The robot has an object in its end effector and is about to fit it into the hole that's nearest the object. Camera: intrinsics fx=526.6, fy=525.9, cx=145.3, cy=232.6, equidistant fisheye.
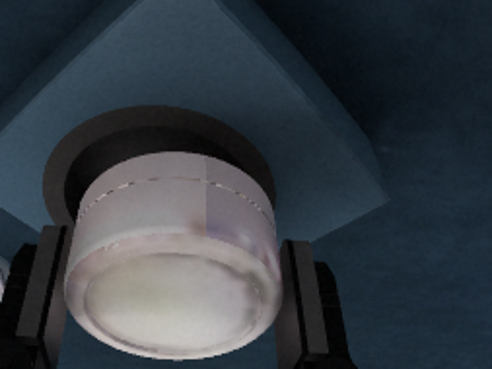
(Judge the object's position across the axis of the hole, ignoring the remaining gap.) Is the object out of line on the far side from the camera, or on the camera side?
On the camera side, 6.2 mm.
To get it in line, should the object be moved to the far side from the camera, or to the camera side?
To the far side from the camera, 6.2 mm.
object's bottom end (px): [176, 224]
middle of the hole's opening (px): [157, 203]
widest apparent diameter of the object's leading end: 192 px
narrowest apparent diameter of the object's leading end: 133 px
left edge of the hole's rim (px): [64, 196]
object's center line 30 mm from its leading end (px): [172, 305]
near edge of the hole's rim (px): [162, 126]
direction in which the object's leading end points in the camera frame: [0.07, -0.74, 0.67]
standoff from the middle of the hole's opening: 14.9 mm
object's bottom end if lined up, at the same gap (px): [154, 236]
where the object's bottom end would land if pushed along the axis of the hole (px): [178, 191]
